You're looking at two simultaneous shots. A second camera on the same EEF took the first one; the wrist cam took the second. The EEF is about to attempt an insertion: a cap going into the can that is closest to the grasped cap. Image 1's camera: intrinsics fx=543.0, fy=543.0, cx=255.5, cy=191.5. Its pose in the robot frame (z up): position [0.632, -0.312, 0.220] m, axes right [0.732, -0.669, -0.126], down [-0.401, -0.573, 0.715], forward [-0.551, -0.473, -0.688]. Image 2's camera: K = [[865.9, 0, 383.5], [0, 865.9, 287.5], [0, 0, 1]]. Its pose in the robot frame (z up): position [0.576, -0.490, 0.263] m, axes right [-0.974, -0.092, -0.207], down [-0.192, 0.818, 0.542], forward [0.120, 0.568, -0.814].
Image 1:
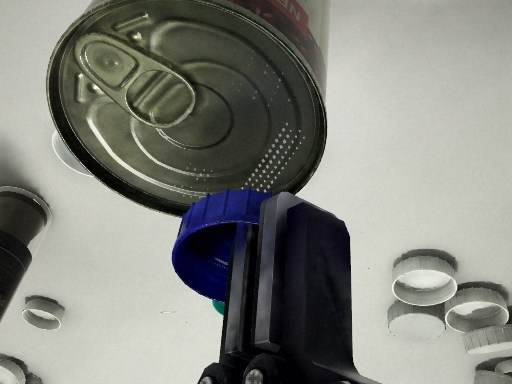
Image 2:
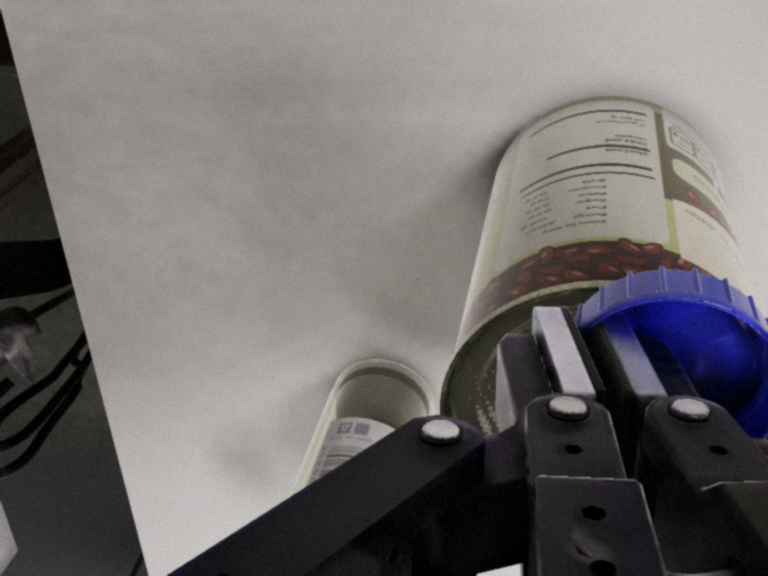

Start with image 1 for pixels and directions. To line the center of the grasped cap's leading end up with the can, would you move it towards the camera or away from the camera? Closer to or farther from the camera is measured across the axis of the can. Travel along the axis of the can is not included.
towards
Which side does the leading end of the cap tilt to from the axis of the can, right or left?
left
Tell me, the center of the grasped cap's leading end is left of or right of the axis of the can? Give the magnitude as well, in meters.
right, 0.0239 m
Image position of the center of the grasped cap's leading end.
(249, 234)
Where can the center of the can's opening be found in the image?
(185, 128)
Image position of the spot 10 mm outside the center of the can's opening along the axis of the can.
(177, 153)
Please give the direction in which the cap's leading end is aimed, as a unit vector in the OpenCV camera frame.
[0.09, -0.73, 0.68]
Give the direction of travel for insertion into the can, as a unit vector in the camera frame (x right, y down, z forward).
[0.13, -0.71, 0.69]
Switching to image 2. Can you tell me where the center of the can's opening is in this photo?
(603, 426)
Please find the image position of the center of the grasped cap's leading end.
(665, 353)
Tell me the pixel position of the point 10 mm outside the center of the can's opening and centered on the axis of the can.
(603, 457)
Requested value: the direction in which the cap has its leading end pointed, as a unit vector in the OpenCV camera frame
[0.22, -0.51, 0.83]
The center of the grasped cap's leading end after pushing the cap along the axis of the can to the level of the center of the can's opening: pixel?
(661, 316)
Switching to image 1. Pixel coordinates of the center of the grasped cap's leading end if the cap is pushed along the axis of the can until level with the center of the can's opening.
(254, 202)
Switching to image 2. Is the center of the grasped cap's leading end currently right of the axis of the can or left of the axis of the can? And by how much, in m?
right, 0.0128 m
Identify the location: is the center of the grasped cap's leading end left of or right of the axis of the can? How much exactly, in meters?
right, 0.0128 m
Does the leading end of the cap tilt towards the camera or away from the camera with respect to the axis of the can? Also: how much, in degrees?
away, 2°
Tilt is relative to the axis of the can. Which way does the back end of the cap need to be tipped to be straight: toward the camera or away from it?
The back end needs to be tipped away from the camera.
